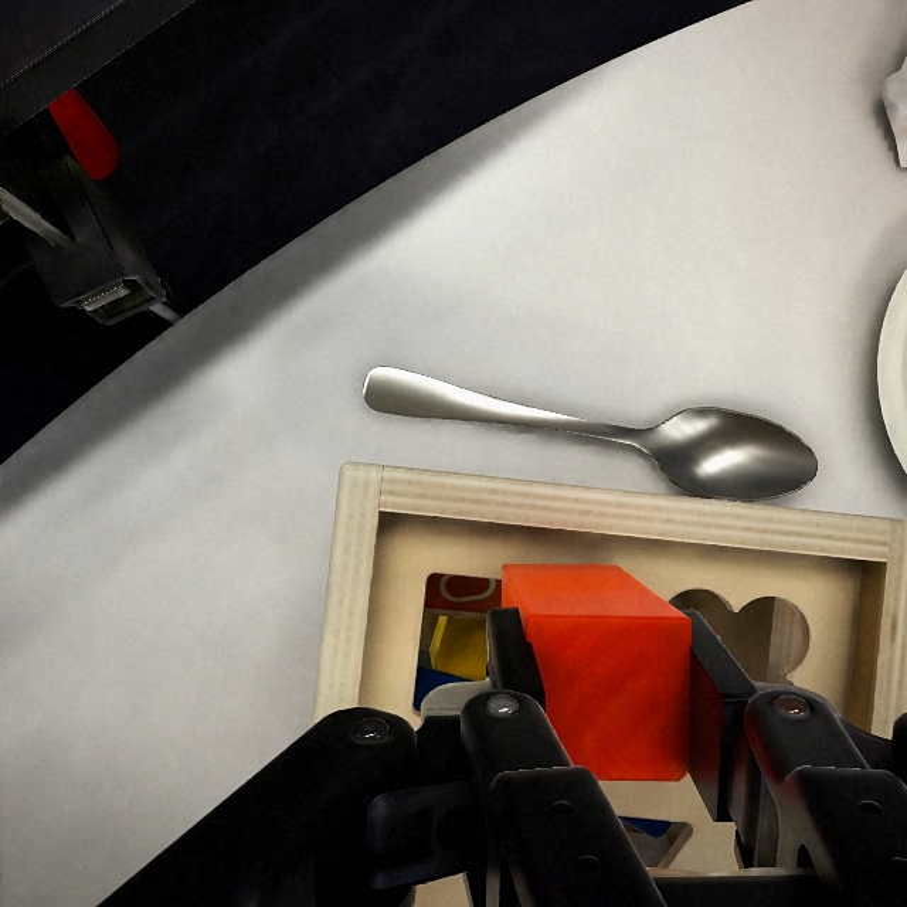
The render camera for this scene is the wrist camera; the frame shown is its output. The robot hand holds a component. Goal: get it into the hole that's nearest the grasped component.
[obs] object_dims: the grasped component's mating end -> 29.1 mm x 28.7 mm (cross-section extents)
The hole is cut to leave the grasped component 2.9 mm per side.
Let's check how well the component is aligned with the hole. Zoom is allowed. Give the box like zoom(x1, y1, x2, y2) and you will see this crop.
zoom(360, 360, 790, 790)
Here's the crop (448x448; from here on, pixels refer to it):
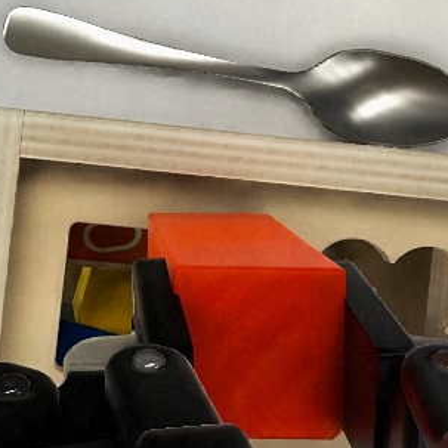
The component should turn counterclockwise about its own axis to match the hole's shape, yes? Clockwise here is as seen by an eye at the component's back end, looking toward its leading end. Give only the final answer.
no
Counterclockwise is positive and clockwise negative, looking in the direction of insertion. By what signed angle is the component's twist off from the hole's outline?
+6°
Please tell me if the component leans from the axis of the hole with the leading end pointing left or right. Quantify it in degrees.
3° right
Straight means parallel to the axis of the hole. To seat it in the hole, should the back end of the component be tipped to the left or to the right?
right
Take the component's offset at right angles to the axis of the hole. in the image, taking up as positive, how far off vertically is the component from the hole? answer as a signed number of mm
+6.8 mm
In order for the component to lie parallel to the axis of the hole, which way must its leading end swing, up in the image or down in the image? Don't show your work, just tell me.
down
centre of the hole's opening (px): (135, 303)
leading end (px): (208, 274)
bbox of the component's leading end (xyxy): [146, 212, 270, 336]
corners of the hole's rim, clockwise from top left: (69, 221), (217, 235), (201, 385), (53, 371)
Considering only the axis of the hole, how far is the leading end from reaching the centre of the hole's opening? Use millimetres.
Unclear from nearly end-on: probably 0 to 10 mm. A look from the side would help.
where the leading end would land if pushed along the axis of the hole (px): (207, 273)
